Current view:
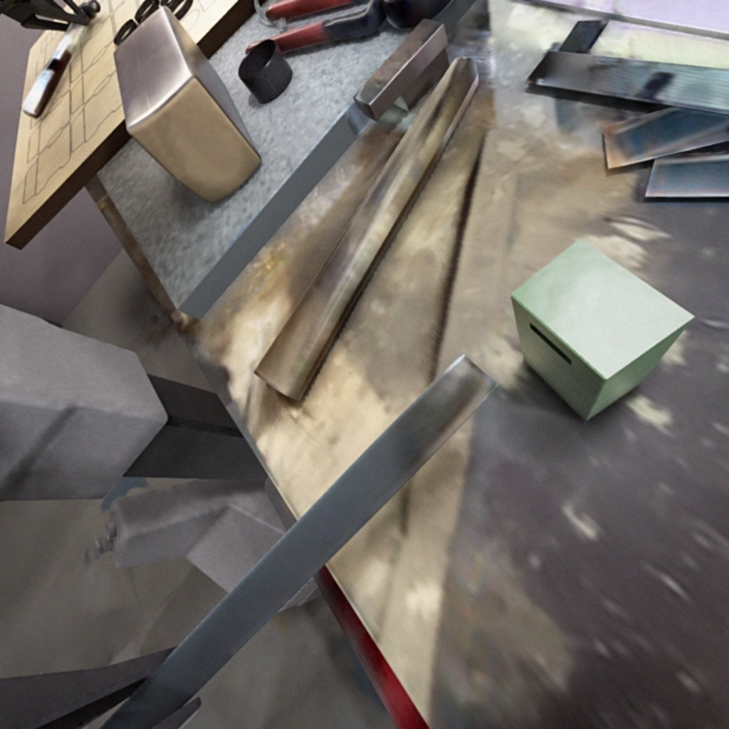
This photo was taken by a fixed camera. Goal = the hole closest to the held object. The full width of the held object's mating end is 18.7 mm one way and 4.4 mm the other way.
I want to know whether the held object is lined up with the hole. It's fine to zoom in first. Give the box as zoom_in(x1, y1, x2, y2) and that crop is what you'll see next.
zoom_in(320, 170, 650, 500)
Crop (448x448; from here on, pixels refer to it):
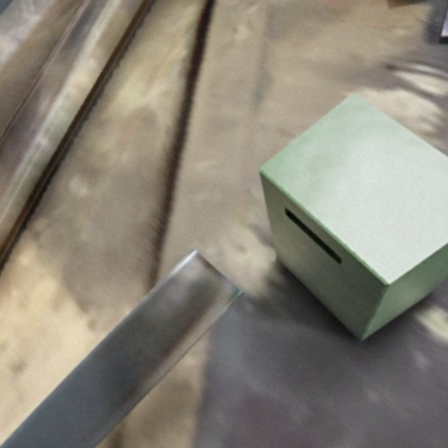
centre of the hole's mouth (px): [311, 235]
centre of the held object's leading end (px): [217, 270]
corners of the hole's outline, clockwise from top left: [284, 205], [342, 258], [341, 266], [285, 214]
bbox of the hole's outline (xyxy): [284, 205, 342, 266]
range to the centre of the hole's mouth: 14.5 cm
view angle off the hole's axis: 76.6°
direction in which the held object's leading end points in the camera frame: [0.67, -0.73, -0.15]
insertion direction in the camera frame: [0.76, -0.63, -0.17]
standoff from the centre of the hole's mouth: 25 mm
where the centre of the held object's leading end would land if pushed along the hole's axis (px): [293, 212]
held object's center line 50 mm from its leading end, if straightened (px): [77, 378]

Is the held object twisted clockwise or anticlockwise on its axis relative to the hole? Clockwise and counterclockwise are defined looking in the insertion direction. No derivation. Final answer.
clockwise

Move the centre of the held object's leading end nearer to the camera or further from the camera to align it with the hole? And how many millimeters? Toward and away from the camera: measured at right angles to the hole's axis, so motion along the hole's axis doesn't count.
further, 2 mm

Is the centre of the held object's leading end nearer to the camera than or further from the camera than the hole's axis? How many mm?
nearer, 2 mm

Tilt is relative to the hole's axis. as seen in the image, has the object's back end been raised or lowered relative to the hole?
it's been lowered.

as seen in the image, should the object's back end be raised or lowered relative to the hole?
it should be raised.

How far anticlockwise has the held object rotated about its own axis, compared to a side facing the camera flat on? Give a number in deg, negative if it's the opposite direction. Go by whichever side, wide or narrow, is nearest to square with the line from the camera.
-6.2
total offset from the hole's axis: 8 mm
